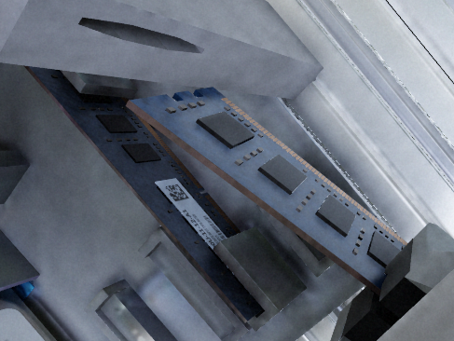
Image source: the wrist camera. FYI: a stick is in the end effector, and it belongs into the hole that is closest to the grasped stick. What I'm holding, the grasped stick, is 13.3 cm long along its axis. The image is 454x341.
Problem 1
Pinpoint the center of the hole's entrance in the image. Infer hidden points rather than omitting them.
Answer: (152, 38)
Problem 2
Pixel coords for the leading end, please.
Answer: (176, 94)
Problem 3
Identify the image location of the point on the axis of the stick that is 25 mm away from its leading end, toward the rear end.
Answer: (273, 170)
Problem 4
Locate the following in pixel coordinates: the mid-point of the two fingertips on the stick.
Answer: (411, 281)
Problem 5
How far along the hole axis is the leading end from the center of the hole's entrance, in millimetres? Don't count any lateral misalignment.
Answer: 12.1 mm
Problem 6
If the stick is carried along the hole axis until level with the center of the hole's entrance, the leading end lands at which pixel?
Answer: (138, 50)
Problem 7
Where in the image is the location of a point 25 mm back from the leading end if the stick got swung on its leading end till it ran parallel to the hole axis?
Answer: (253, 184)
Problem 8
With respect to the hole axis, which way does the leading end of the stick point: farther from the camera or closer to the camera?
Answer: Closer
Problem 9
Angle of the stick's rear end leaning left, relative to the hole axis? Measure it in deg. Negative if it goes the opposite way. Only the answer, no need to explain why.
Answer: -12
